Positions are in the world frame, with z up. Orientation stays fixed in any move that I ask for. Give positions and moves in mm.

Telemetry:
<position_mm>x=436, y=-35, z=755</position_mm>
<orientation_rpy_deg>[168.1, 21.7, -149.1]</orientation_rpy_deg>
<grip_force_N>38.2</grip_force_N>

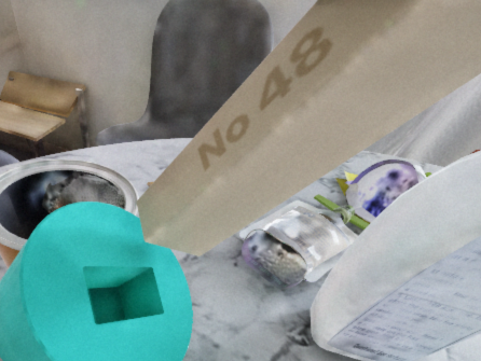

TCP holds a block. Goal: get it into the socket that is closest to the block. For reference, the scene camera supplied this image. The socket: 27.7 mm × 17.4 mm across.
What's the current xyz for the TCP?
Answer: x=436, y=-35, z=755
